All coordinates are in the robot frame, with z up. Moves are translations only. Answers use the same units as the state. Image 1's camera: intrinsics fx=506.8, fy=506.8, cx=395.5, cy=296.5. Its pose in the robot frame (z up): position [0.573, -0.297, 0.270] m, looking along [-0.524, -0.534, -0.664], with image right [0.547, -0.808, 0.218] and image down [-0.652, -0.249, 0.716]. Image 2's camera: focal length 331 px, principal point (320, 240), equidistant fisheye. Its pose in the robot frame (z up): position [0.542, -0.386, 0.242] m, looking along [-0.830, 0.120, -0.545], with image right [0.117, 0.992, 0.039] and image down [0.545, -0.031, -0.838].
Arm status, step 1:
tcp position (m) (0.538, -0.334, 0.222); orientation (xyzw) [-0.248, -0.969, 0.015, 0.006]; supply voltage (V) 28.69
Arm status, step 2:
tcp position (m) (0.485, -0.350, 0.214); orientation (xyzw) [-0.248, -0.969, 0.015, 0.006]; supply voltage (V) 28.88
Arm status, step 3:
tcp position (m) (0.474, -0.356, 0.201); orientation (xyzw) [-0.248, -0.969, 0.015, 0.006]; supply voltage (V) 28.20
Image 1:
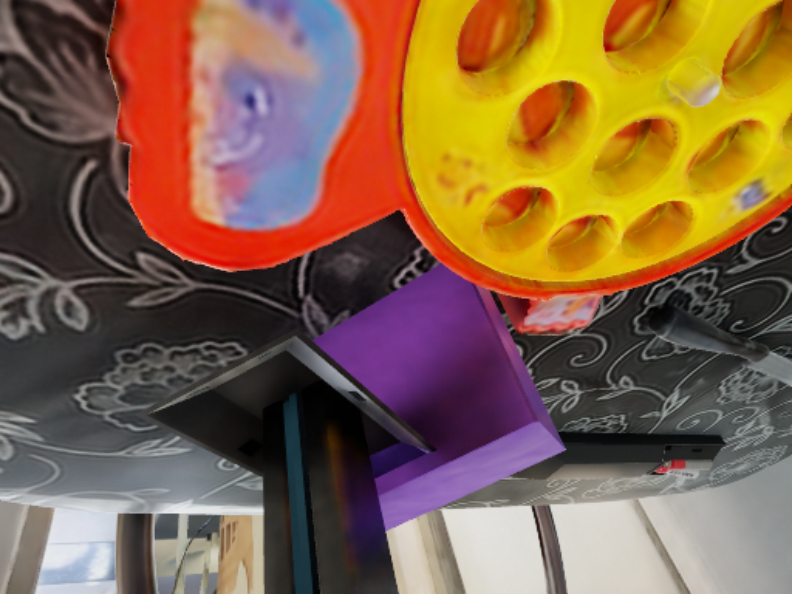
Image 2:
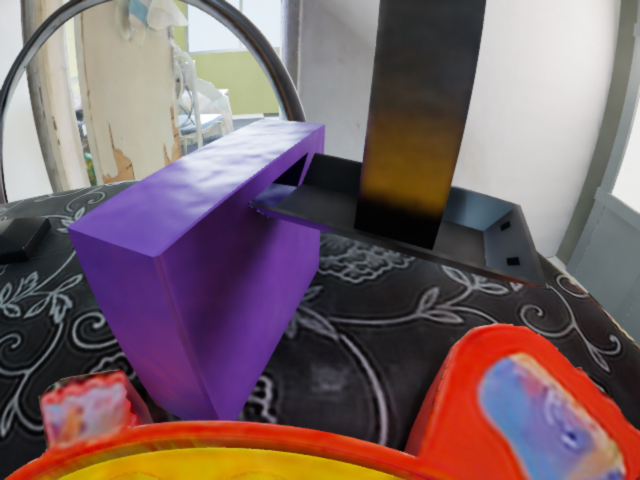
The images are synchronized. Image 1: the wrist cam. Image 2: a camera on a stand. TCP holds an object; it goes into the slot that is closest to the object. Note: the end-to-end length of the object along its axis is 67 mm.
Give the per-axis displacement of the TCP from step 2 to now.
(-0.011, -0.006, -0.013)
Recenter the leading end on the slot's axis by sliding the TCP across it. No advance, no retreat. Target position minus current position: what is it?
(-0.001, 0.001, -0.001)
